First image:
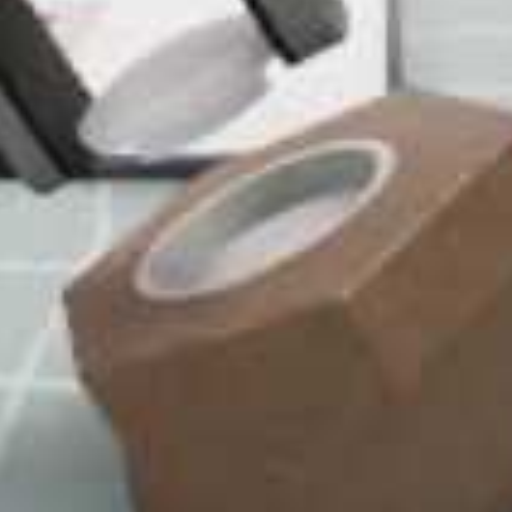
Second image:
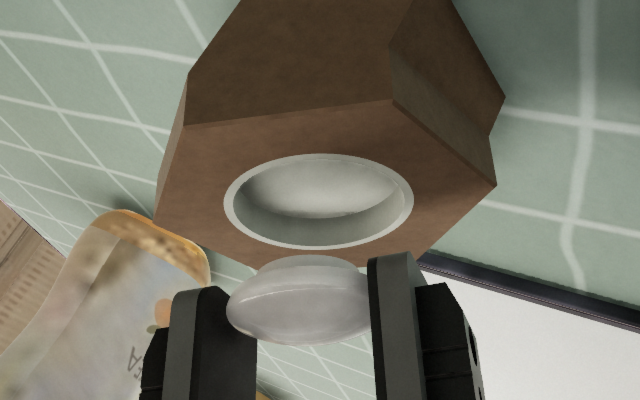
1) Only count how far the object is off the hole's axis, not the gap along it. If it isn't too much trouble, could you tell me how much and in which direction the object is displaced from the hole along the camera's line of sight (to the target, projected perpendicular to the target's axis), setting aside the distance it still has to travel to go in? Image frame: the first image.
3 mm toward the camera
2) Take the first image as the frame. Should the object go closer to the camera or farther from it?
Farther
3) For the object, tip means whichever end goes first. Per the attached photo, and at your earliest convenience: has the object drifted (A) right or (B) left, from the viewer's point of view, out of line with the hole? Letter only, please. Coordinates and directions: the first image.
A
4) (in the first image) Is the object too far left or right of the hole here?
right
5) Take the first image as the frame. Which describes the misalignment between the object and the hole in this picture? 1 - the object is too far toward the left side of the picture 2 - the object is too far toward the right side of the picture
2
